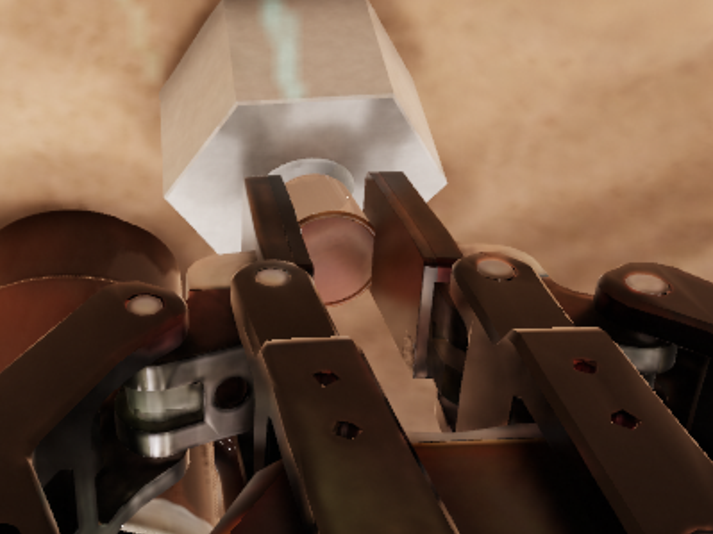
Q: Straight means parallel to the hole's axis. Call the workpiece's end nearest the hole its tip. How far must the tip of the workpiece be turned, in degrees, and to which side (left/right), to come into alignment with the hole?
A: 6 degrees, right

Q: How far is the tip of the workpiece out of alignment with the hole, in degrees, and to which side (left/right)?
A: 6 degrees, left

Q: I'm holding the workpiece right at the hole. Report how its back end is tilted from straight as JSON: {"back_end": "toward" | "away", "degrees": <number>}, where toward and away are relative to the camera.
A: {"back_end": "toward", "degrees": 22}

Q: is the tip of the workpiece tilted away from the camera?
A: yes

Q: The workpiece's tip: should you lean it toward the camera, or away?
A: toward
